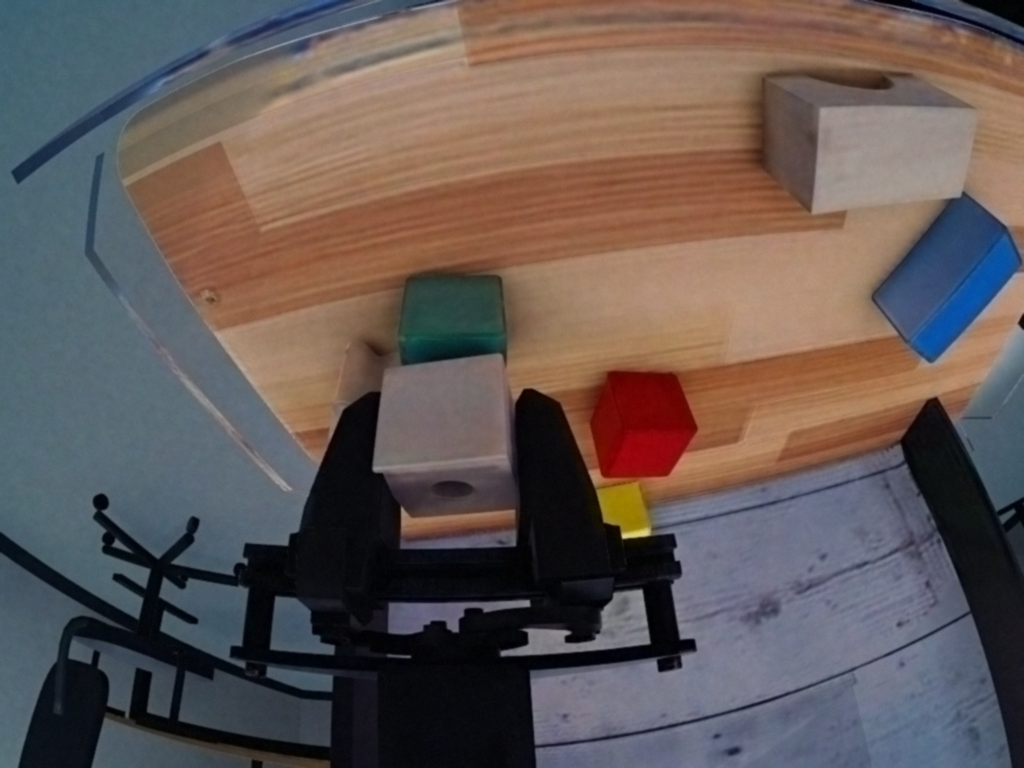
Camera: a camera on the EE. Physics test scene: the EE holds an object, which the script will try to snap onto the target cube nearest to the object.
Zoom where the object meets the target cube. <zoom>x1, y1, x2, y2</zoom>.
<zoom>310, 280, 550, 520</zoom>
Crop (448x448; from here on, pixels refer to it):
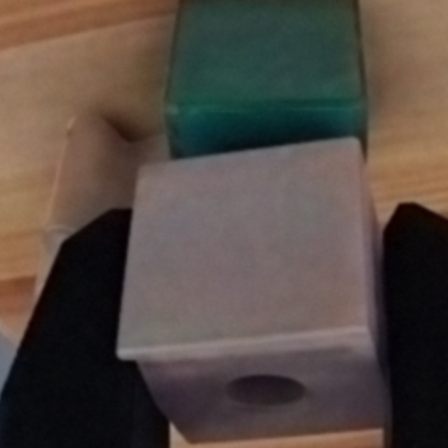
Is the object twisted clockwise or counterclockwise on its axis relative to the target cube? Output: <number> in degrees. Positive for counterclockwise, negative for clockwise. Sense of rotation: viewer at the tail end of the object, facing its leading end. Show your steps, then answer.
Across its leading end, its midline runs from (168, 223) to (373, 198)
Matched to the target cube, that would run from (164, 212) to (374, 209)
So it's rolled about 10° counterclockwise
So: +10
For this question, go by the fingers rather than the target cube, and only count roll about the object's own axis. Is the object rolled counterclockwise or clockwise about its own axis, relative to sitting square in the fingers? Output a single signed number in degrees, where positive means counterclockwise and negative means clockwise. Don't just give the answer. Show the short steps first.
Across its leading end, its midline runs from (168, 223) to (373, 198)
Square in the fingers, that would run from (164, 214) to (374, 208)
So it's rolled about 9° counterclockwise
So: +9
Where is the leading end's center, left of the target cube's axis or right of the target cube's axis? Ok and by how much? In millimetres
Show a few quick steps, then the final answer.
Leading end at (269, 211), target cube at (268, 179)
Gap along the axis ≈ 7.1 mm
Pushed straight on, it lands at (269, 175)
Its miss has a component of 0.6 px right
Scale that way ≈ 6.72 px/mm
Offset = 0.6 / 6.72 = 0.1 mm
So: Right, 0.1 mm
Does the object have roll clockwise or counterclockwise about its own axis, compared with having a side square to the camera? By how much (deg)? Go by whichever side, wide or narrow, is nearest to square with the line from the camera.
Counterclockwise, 13 degrees
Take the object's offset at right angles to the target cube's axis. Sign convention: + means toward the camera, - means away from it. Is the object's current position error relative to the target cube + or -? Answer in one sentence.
The error is +.
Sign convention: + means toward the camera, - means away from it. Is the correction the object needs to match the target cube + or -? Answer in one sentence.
The correction is -.
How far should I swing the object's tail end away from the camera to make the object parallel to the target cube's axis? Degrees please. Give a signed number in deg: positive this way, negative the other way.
-6
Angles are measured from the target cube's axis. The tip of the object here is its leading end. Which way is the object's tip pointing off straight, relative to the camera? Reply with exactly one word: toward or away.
toward
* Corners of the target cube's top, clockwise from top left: (160, 108), (369, 103), (362, 241), (183, 245)
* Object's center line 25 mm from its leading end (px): (267, 369)
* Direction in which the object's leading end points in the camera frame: [-0.05, -0.80, 0.60]
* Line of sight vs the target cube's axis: 46 degrees
